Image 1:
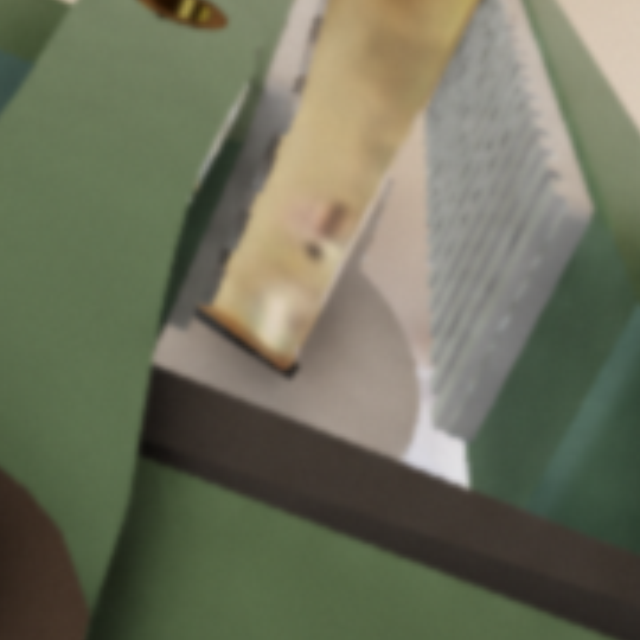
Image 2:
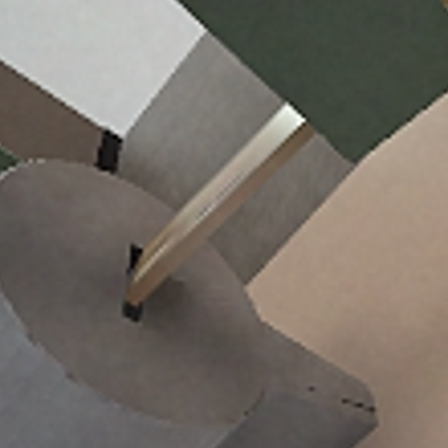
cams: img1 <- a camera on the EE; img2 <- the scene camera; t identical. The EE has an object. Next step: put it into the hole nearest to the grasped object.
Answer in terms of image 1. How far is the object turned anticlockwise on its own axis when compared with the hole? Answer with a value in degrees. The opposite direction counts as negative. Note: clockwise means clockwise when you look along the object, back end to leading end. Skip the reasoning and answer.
-11
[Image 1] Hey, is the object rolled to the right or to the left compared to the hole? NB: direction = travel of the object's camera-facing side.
left
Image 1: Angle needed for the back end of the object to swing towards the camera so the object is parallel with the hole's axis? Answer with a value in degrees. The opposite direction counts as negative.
+6
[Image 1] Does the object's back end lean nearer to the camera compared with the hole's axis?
no
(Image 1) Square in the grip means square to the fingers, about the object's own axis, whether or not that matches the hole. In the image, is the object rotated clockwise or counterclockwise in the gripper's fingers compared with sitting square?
clockwise
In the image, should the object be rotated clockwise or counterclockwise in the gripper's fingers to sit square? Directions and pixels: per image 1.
counterclockwise
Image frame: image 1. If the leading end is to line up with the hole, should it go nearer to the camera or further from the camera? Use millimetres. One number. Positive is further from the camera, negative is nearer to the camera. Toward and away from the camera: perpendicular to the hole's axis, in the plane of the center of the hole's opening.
0
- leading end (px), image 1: (238, 332)
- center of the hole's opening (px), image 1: (239, 336)
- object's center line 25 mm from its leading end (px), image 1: (299, 202)
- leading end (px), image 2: (137, 278)
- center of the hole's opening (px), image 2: (135, 281)
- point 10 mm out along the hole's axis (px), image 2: (166, 244)
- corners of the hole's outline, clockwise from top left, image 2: (131, 243), (147, 252), (140, 324), (122, 315)
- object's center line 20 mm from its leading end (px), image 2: (211, 204)
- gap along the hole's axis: 1 mm
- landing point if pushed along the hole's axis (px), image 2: (135, 280)
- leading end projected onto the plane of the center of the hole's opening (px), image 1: (237, 335)
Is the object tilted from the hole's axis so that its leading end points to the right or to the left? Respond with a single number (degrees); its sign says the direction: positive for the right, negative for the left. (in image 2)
-5
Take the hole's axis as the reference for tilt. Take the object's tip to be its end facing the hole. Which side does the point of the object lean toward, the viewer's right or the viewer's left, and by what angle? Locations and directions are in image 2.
The viewer's left, 5°
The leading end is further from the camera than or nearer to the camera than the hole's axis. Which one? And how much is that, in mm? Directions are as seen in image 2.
0 mm
